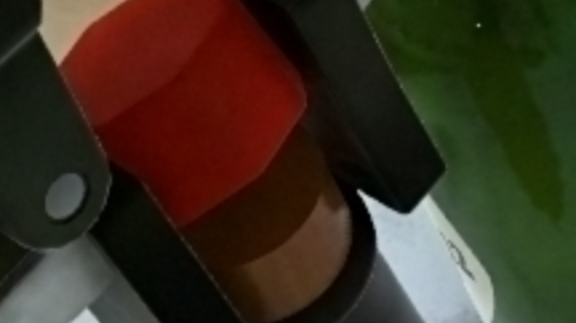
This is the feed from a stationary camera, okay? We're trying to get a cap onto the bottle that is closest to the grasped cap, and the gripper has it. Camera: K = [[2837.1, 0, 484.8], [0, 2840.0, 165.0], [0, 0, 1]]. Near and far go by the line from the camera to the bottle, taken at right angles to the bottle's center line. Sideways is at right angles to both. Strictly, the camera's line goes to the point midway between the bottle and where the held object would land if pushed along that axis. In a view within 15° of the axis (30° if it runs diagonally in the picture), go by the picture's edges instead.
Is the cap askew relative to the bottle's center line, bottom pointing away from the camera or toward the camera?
toward
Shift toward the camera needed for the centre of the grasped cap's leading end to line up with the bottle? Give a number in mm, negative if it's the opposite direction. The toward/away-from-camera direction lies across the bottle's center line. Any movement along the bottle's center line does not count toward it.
-0.4
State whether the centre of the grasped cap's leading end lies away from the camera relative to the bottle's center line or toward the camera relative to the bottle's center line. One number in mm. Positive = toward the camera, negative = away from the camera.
0.4
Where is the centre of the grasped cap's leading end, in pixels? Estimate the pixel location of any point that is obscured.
(209, 145)
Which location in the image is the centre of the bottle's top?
(231, 188)
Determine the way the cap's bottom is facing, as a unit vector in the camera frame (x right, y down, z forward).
[0.53, 0.67, 0.52]
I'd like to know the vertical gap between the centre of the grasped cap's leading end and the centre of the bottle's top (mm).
8.2 mm
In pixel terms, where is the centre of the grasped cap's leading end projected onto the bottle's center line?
(206, 143)
